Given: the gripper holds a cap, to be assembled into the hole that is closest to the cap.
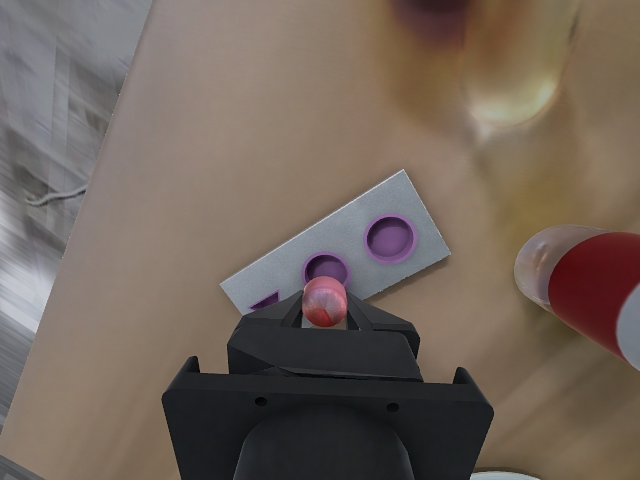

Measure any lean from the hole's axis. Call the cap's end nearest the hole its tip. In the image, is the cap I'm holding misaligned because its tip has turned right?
No
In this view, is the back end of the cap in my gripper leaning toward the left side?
No
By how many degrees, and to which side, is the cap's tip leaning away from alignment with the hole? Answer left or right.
4 degrees, left
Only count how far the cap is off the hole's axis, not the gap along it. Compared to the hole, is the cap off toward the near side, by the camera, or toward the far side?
Toward the far side, 13 mm.
